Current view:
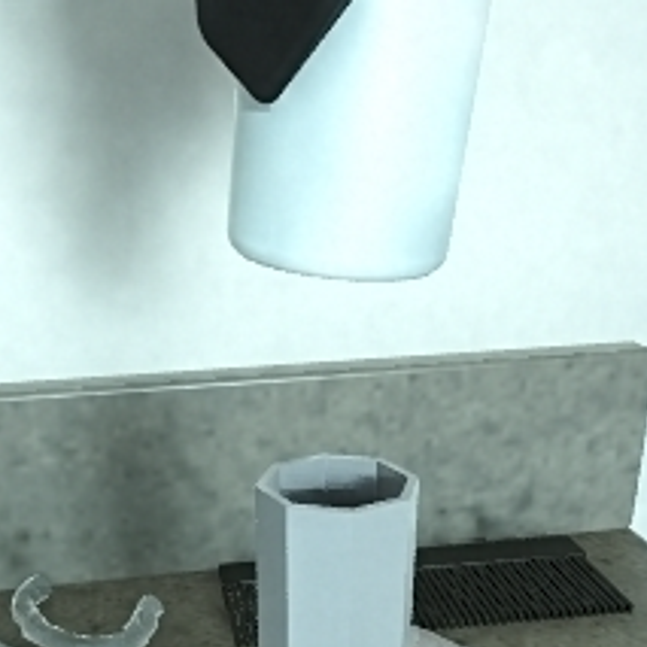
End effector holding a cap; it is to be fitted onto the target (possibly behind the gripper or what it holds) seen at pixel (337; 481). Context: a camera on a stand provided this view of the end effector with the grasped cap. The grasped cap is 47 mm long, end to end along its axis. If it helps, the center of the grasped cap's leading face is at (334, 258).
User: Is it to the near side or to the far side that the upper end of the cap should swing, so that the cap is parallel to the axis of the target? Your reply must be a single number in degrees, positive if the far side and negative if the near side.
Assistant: 3

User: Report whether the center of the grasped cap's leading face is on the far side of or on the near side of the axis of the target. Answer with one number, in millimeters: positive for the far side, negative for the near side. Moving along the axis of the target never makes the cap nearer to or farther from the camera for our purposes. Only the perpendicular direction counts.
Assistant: 0.5

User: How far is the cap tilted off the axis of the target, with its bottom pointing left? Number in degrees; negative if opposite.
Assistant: 6

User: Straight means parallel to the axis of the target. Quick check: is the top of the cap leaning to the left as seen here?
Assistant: No.
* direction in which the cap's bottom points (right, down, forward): [-0.08, 0.88, 0.47]
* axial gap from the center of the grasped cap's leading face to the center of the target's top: 32.2 mm
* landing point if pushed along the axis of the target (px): (332, 479)
